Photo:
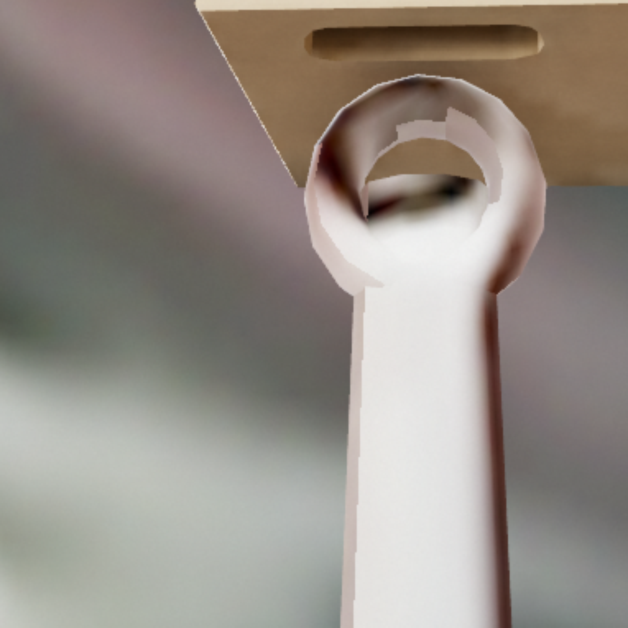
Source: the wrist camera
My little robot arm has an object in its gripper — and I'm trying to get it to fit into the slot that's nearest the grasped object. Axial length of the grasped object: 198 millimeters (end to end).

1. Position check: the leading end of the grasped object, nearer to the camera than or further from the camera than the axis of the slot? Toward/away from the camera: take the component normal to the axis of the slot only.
further
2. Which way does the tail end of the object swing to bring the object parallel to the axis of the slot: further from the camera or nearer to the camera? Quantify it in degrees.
further, 10°
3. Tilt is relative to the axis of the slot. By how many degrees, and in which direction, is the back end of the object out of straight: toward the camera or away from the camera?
10°, toward the camera
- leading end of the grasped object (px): (422, 78)
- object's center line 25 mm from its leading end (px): (421, 274)
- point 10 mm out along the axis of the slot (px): (421, 124)
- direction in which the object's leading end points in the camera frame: [0.00, -0.88, 0.48]
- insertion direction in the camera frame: [0.02, -0.95, 0.32]
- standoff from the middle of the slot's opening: 0.26 cm
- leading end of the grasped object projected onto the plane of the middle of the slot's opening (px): (422, 58)
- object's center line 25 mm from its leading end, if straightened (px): (419, 287)
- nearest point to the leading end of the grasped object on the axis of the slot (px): (422, 64)
